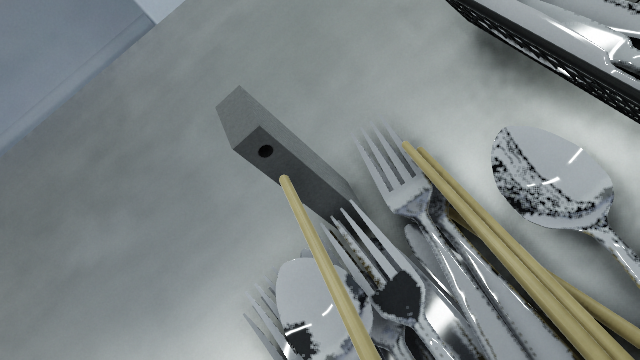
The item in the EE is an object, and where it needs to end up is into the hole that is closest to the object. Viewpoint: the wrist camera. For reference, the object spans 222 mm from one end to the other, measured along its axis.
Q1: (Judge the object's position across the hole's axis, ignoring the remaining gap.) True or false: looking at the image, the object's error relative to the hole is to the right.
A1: True
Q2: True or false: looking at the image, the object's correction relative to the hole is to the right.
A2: False
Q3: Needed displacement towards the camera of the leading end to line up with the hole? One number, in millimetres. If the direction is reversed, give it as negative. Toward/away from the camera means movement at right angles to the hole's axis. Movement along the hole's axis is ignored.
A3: 5.6
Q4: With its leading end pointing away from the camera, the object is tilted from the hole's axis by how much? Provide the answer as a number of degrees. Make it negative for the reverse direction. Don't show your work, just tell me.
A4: -6
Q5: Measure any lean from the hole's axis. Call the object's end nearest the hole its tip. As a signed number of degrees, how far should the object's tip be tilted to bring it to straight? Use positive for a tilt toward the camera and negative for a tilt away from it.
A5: -6°
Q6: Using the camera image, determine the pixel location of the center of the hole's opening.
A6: (265, 151)
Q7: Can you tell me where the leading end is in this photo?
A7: (282, 177)
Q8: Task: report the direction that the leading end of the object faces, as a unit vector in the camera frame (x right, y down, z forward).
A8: [-0.37, -0.68, 0.64]
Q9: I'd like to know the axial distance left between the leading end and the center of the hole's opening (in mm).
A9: 12.2 mm
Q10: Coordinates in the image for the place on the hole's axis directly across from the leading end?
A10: (274, 169)
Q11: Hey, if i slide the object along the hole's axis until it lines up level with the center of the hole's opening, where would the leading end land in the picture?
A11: (274, 159)
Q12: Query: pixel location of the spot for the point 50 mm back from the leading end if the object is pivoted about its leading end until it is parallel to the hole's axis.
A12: (327, 268)
